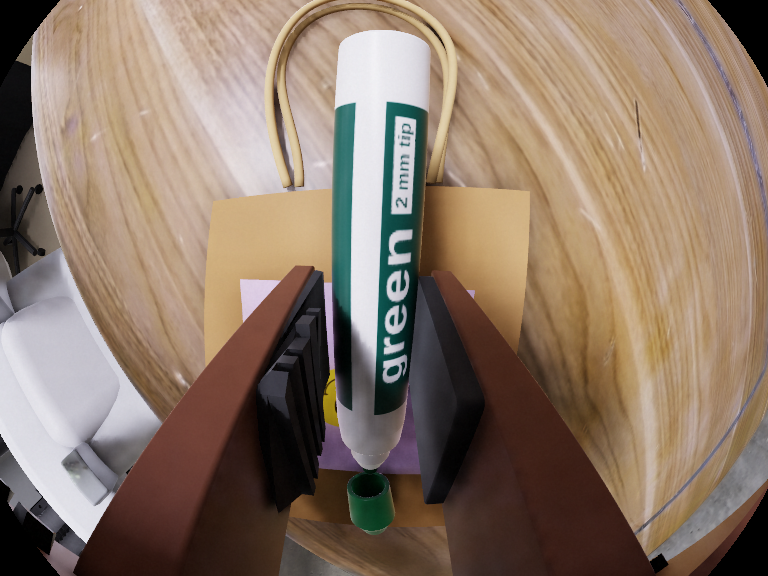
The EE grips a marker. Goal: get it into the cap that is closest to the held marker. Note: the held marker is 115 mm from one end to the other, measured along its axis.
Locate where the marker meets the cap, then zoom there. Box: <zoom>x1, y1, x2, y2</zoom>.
<zoom>290, 400, 450, 560</zoom>
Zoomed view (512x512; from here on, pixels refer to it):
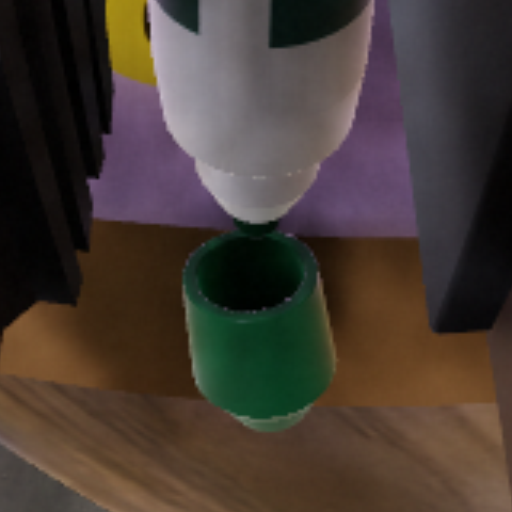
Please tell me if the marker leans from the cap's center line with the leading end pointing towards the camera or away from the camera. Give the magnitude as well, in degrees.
12° away
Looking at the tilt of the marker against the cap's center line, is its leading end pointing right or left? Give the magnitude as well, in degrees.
5° left
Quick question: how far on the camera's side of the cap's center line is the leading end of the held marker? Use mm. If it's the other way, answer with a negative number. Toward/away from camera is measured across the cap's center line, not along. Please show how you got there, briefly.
Leading end at (255, 233), cap at (249, 271)
Gap along the axis ≈ 12.2 mm
Pushed straight in, it lands at (266, 305)
Its miss has a component of 35.7 px towards the camera
Scale that way ≈ 6.16 px/mm
Offset = 35.7 / 6.16 = 5.8 mm
So: +5.8
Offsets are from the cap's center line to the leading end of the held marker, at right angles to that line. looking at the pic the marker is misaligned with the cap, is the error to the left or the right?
to the right
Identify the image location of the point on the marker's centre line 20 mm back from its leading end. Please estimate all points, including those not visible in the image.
(258, 113)
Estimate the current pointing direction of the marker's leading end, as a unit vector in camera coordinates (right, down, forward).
[-0.04, 0.94, 0.35]
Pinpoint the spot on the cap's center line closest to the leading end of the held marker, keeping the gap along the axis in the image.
(239, 199)
